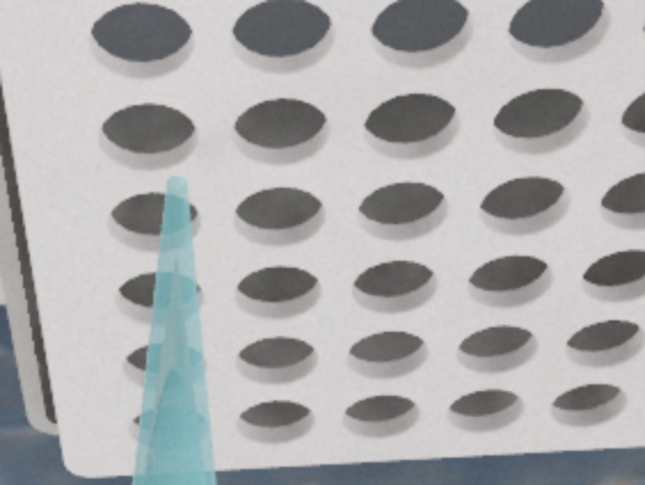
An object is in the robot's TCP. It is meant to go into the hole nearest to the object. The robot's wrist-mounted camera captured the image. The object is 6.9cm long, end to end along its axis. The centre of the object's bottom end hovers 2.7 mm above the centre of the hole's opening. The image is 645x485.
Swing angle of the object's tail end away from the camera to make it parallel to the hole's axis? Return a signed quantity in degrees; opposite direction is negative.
0

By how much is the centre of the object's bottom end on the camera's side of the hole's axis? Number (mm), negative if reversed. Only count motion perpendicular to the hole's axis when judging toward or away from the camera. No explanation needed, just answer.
-2.1

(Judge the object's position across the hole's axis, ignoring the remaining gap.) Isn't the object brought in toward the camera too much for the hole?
No

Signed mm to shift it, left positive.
2.3 mm

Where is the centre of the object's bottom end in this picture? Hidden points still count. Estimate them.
(177,182)

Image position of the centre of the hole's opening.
(148,139)

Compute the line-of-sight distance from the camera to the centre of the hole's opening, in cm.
11.3 cm

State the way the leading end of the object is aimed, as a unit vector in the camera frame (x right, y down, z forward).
[-0.06, -0.64, 0.76]

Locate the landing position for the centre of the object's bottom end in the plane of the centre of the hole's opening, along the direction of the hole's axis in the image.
(176,156)

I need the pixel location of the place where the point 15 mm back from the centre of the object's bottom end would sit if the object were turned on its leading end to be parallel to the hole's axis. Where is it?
(178,342)

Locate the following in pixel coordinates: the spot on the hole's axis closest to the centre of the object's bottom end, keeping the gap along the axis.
(148,165)
